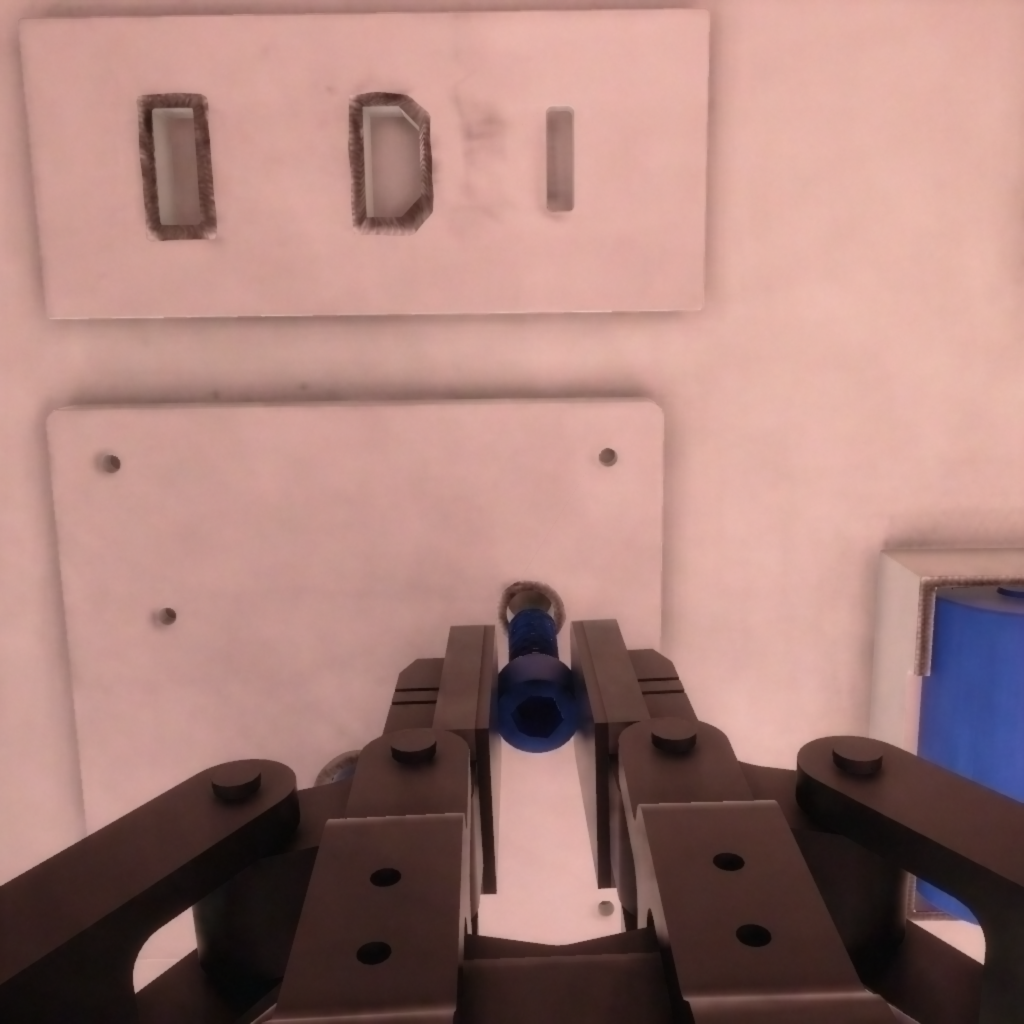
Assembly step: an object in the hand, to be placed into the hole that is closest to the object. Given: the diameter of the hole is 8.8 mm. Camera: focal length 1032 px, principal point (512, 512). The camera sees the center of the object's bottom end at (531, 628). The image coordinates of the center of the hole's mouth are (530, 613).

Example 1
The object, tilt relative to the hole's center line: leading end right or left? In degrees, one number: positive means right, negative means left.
0.0

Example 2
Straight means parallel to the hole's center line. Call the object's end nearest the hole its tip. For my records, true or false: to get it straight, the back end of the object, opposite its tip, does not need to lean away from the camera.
True

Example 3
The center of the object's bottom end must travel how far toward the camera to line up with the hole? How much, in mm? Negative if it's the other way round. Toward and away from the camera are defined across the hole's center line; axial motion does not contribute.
-2.0

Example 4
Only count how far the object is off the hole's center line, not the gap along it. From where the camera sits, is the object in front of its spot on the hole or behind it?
in front

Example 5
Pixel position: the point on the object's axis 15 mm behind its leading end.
(534, 672)

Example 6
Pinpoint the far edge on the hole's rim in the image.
(531, 636)

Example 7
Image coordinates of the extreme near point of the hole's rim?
(528, 590)

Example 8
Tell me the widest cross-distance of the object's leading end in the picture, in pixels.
48

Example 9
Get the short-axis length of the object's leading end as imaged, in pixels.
42

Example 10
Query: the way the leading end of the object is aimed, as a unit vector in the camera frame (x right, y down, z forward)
[-0.01, -0.35, 0.93]

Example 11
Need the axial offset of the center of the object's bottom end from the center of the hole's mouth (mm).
15.7

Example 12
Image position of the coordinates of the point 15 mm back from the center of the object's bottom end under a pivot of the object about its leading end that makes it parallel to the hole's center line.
(533, 657)

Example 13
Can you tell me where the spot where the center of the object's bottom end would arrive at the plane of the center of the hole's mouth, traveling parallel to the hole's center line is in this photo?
(530, 603)

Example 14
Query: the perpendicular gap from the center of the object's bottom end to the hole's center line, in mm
2.0
